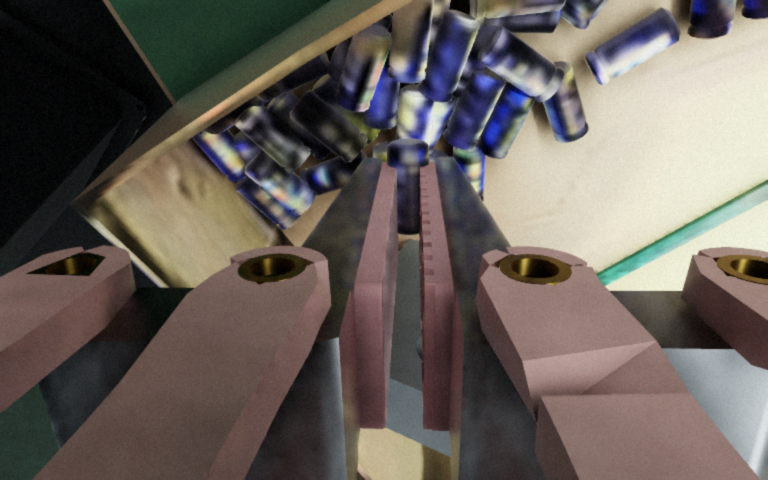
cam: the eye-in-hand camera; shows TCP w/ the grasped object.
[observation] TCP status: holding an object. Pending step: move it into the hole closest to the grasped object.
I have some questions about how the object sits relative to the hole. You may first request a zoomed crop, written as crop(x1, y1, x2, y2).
crop(280, 80, 610, 410)
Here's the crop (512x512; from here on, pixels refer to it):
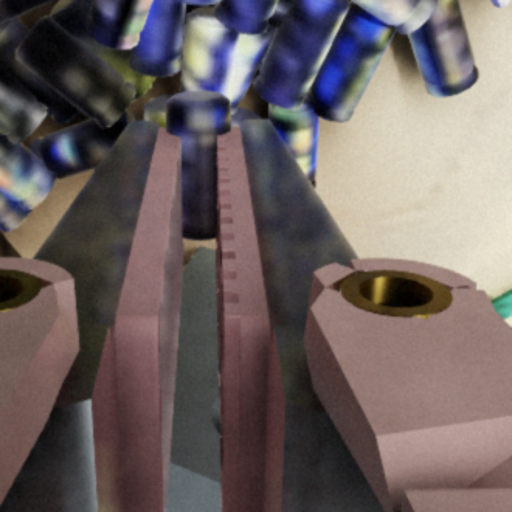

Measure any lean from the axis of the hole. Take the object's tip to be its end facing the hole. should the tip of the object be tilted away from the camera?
yes

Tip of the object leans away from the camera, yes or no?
No

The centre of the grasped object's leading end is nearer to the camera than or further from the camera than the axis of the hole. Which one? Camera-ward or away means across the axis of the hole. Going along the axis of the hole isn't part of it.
Further

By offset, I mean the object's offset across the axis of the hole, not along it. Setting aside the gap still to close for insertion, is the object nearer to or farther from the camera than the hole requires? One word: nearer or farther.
farther

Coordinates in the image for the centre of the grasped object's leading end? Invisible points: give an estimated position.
(200, 231)

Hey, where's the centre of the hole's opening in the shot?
(249, 414)

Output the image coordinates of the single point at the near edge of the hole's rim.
(250, 446)

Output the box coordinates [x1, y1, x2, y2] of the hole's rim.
[211, 384, 289, 446]

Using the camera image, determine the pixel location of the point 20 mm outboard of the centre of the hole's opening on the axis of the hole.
(253, 321)

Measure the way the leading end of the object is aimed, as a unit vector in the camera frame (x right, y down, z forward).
[0.04, 0.92, 0.38]

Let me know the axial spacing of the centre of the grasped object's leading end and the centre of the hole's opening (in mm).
32 mm

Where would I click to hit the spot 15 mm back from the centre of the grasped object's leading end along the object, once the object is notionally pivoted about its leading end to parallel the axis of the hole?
(199, 135)

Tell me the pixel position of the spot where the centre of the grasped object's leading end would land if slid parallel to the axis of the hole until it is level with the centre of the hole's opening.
(203, 391)

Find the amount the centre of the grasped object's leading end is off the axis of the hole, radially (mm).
9 mm
